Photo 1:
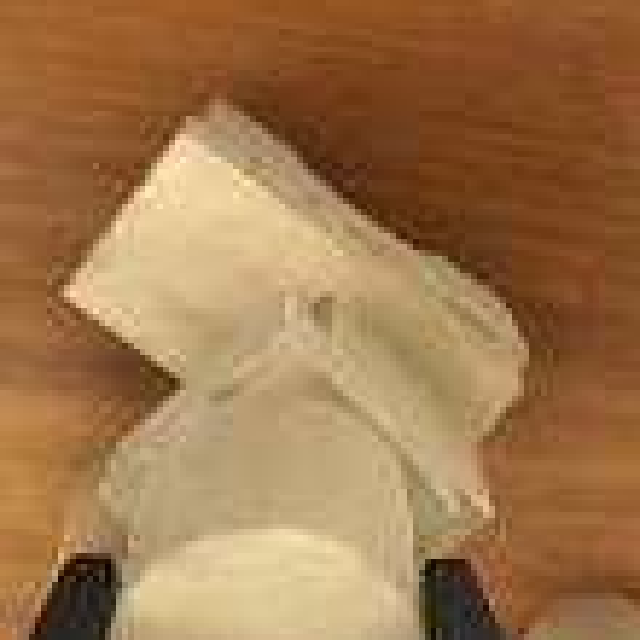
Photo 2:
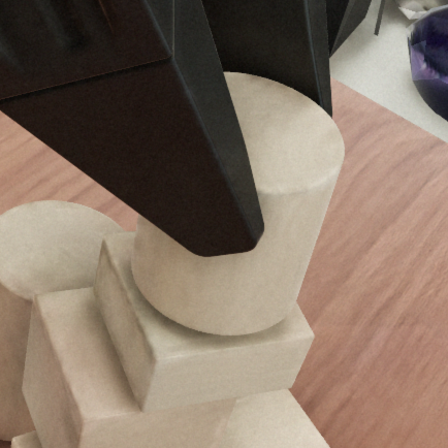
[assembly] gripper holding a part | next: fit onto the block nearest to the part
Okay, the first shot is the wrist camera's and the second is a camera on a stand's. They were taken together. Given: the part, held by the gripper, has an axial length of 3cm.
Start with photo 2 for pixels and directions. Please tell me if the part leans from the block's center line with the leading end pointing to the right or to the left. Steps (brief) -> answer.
Leading end at [215, 273]
30 mm back along its center line: [252, 130]
If it were straight, that would be at [260, 133]
The difference has a component of 8.9 px to the left
At about 6.75 px/mm, that's 8.9 / 6.75 = 1.3 mm
Its back end leans asin(1.3 / 30) = 2° that way, so its leading end points to the right
Final answer: right
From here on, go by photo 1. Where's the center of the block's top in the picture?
[278, 507]
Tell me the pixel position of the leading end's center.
[274, 512]
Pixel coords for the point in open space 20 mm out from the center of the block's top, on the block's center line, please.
[274, 595]
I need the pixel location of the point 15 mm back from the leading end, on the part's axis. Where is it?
[271, 583]
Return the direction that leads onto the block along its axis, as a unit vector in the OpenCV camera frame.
[0.05, -0.32, 0.95]
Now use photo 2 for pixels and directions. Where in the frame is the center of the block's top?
[209, 283]
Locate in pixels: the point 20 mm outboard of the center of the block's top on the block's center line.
[236, 196]
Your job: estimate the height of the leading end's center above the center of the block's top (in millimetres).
2.4
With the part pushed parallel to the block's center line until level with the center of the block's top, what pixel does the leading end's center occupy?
[212, 283]
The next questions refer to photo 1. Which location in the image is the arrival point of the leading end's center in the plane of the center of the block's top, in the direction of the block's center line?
[275, 503]
